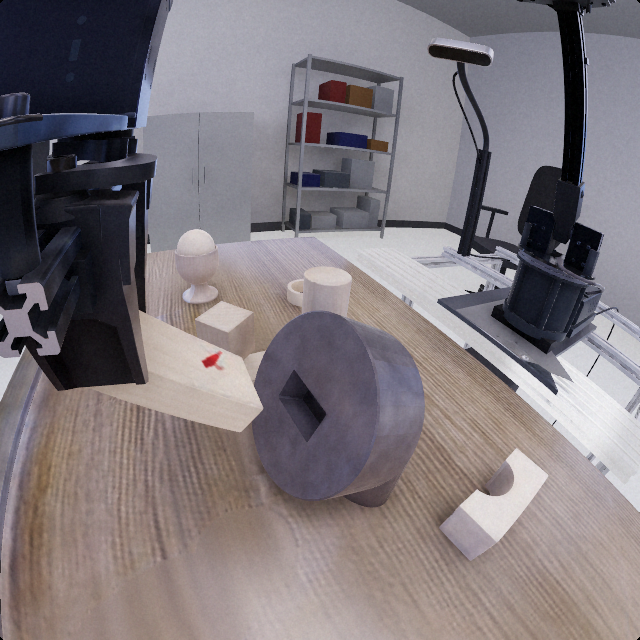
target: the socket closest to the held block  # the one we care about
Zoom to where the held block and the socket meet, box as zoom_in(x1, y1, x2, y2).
zoom_in(90, 230, 410, 550)
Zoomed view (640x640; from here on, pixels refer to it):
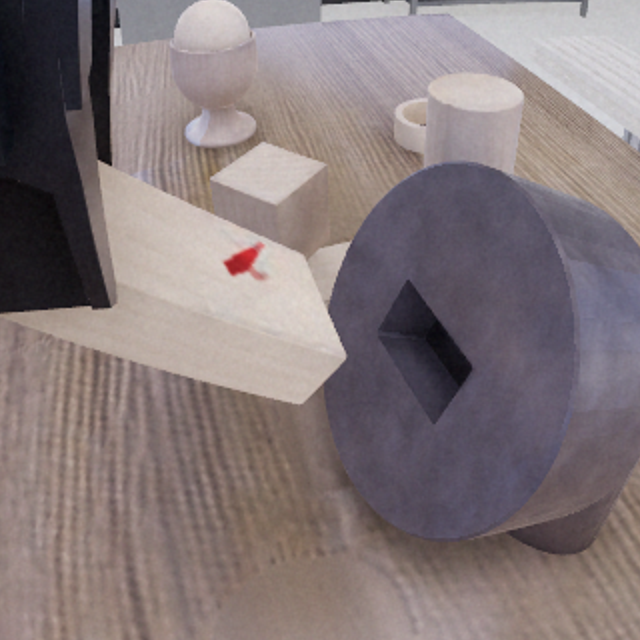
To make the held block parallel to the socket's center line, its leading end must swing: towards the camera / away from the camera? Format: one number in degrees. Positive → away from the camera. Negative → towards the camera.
-8.5
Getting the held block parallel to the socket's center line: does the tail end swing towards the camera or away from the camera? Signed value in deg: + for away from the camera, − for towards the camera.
8.5
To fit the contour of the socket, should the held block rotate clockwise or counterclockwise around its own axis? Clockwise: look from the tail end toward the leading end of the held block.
counterclockwise
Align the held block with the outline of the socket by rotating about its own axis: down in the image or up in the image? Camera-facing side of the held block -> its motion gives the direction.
up
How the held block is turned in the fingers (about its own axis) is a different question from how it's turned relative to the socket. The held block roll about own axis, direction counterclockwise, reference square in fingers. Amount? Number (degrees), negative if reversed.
0.8
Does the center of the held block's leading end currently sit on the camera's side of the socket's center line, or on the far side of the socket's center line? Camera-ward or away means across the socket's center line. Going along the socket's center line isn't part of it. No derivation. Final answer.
camera's side
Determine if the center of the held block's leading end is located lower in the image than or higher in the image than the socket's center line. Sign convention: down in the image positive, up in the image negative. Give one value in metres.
-0.0023
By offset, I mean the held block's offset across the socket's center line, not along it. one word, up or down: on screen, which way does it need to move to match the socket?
down
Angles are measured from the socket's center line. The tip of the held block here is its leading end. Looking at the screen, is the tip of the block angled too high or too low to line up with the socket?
Too low
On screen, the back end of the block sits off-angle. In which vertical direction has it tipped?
Up
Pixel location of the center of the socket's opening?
(420, 349)
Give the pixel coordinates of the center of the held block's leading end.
(303, 327)
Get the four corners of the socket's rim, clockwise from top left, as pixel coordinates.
(407, 277), (473, 367), (434, 425), (376, 333)
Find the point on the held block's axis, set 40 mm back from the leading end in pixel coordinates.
(123, 263)
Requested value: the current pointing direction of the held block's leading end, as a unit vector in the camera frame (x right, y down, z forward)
[0.60, 0.39, 0.69]
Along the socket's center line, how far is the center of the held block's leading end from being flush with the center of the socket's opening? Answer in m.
0.0325 m
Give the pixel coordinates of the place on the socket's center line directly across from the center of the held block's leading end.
(297, 337)
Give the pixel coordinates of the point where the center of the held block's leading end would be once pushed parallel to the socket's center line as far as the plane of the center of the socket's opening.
(426, 339)
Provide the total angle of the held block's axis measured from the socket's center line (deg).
12.1°
